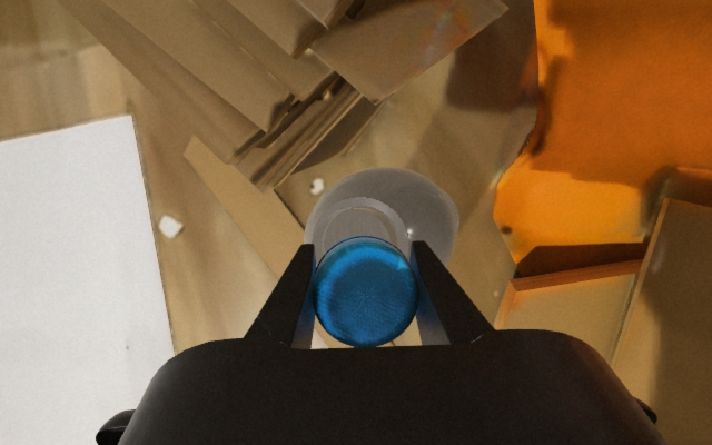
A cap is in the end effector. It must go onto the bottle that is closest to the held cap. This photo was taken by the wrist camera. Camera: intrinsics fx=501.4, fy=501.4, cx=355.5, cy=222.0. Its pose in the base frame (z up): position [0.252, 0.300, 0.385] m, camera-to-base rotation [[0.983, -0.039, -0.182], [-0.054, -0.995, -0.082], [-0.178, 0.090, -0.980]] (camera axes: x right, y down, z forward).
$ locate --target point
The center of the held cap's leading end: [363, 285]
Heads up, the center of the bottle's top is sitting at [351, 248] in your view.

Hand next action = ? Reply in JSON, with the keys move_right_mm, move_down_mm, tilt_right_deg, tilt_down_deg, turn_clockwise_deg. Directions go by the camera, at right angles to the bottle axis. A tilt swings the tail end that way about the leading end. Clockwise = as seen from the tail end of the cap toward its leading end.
{"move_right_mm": -4.7, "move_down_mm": -11.1, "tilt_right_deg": -12, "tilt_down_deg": 1, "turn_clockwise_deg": 0}
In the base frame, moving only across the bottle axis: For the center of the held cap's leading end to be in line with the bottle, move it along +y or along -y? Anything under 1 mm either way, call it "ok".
+y
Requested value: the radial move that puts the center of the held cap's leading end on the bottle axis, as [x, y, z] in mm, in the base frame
[-4.1, 11.3, 0.0]
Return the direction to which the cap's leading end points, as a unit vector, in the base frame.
[-0.22, -0.01, -0.98]
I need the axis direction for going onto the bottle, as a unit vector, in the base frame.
[0.00, 0.00, -1.00]
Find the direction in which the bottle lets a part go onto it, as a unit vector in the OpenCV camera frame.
[0.18, -0.09, 0.98]
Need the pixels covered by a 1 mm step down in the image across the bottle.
3.1
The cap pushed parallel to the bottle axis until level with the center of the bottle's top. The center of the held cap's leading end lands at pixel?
[365, 282]
